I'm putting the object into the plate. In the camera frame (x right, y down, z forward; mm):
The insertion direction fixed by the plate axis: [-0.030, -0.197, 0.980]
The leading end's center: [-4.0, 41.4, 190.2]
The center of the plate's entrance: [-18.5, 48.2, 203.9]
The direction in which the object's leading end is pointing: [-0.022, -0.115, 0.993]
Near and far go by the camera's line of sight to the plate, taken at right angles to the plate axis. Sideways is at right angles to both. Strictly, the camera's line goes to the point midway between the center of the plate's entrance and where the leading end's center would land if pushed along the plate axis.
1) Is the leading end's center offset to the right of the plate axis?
Yes
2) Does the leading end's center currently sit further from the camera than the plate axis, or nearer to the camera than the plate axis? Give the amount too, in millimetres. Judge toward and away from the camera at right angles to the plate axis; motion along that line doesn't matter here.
10.3 mm nearer
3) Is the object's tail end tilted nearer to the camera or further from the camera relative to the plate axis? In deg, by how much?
5 degrees nearer
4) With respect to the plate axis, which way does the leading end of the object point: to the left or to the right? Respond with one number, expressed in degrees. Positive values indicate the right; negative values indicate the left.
+1
